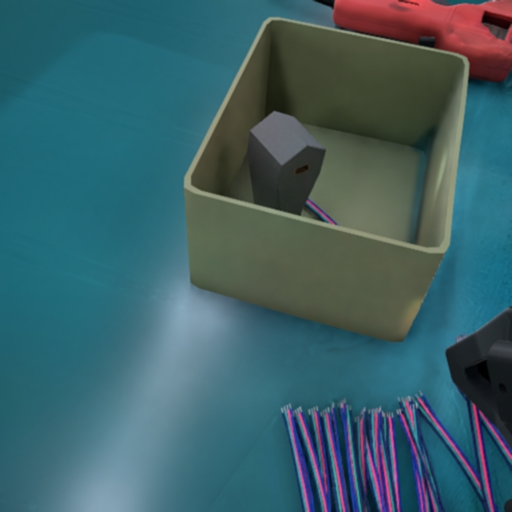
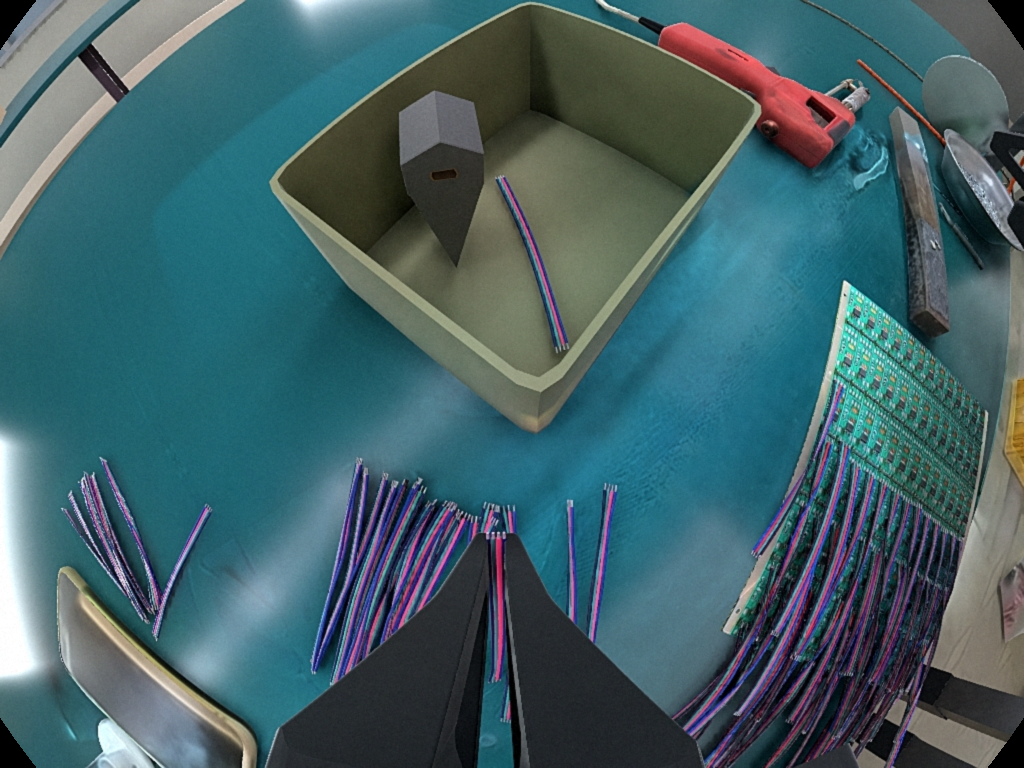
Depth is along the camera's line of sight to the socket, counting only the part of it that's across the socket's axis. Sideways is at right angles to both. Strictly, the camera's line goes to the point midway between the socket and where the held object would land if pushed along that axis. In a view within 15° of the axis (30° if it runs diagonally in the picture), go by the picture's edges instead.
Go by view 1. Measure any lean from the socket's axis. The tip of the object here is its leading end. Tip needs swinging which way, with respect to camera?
Away from the camera.
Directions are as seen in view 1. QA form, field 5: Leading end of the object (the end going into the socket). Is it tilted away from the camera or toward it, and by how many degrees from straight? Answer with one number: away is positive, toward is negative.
-33°
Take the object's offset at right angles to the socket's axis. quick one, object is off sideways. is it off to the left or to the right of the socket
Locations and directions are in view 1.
to the right
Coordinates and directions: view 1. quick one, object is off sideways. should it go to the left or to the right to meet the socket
to the left
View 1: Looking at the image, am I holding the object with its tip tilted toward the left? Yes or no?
No
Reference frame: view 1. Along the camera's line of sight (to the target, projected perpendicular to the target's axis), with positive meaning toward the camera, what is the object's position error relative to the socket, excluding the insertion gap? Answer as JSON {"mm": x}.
{"mm": 2.2}
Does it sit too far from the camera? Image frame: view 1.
No.
